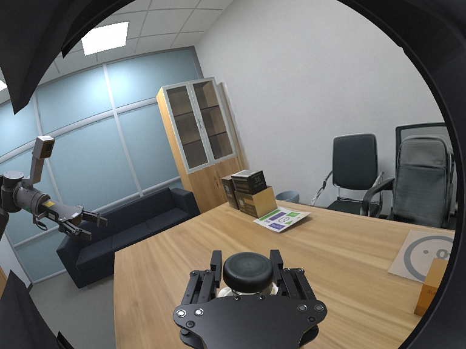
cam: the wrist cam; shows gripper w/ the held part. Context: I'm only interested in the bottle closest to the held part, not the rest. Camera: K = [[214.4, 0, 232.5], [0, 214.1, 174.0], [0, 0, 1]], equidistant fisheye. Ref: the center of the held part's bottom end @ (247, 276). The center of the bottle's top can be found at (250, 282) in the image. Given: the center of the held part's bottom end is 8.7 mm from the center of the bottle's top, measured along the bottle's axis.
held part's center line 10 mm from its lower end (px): (248, 267)
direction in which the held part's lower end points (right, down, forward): [-0.03, 0.97, 0.25]
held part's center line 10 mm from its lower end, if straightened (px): (244, 267)
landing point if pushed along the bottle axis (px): (250, 283)
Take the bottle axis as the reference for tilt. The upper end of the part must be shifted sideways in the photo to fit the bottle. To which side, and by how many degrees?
Left, 18°
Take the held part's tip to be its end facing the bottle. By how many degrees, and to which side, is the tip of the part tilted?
18° to the left
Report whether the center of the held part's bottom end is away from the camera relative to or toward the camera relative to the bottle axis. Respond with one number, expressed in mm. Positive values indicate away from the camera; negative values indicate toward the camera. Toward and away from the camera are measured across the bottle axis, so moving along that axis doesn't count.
-1.8
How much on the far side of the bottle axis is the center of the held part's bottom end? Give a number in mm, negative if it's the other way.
-1.8
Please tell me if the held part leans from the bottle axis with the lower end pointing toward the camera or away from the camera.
away
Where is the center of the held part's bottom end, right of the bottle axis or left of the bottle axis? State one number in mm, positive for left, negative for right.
0.5
